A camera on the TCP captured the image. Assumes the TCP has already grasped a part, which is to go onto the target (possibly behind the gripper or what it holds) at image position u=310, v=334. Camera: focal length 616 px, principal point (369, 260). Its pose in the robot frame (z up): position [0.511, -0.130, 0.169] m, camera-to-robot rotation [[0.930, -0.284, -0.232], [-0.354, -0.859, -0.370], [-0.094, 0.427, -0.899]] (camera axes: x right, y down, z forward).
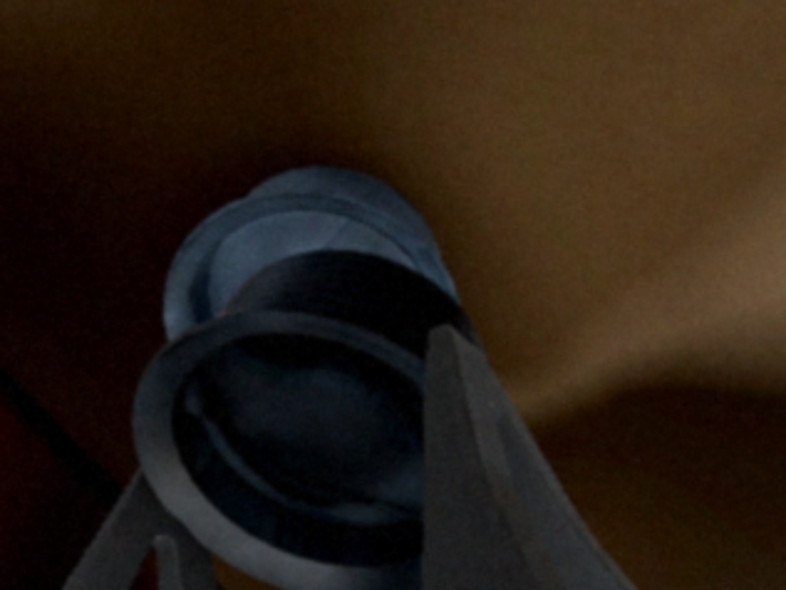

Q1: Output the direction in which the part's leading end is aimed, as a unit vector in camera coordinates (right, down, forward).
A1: [0.22, -0.46, 0.86]
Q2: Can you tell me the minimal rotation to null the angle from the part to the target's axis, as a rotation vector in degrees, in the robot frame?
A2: [0, 8, 0]
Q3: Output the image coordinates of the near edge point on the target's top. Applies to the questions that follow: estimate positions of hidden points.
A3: (344, 195)
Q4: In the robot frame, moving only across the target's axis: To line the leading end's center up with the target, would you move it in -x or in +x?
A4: -x
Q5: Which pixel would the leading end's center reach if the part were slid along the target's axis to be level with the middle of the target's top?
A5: (356, 355)
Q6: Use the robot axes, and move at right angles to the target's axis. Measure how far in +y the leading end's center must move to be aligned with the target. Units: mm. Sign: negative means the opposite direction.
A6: 9.1
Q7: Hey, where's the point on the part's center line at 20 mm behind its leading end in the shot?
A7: (331, 423)
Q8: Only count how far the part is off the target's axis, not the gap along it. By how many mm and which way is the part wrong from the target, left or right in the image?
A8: 12.5 mm right
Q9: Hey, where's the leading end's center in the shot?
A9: (354, 367)
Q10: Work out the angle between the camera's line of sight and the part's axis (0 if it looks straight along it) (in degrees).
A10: 41
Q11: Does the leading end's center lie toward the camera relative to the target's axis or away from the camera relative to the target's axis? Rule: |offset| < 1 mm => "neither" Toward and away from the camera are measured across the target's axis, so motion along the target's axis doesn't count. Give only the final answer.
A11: away
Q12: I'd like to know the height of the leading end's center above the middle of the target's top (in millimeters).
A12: 5.2
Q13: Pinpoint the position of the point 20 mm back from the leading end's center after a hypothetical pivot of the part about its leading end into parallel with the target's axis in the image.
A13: (343, 420)
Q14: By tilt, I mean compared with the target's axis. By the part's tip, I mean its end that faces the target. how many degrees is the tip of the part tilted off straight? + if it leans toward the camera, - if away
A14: +5°
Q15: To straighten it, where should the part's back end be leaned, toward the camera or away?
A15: It should be leaned toward the camera.
